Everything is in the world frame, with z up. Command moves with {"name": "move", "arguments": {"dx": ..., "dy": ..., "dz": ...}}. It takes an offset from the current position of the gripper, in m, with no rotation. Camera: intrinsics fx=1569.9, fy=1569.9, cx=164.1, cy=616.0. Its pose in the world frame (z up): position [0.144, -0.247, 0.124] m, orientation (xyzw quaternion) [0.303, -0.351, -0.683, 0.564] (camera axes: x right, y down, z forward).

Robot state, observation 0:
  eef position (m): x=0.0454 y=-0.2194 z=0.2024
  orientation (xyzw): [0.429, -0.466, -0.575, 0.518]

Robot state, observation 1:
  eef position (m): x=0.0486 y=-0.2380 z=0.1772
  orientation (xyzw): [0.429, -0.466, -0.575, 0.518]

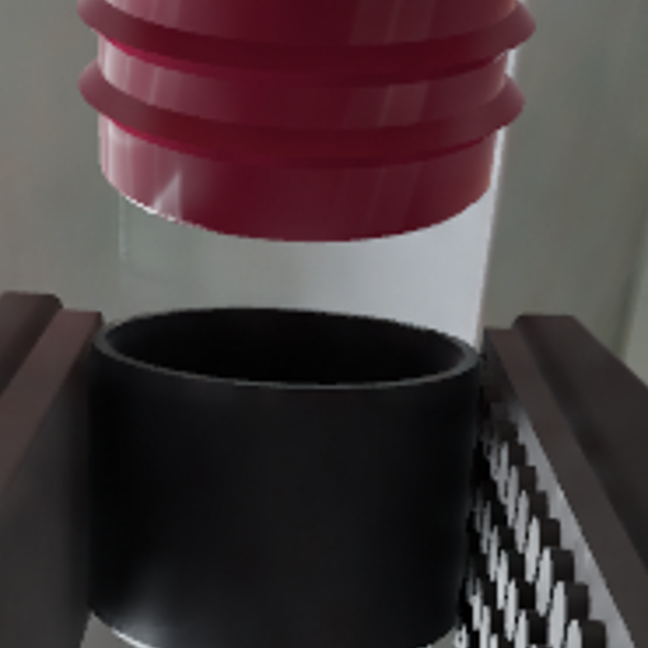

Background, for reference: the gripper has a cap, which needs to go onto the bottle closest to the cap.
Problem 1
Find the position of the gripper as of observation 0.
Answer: x=0.0454 y=-0.2194 z=0.2024
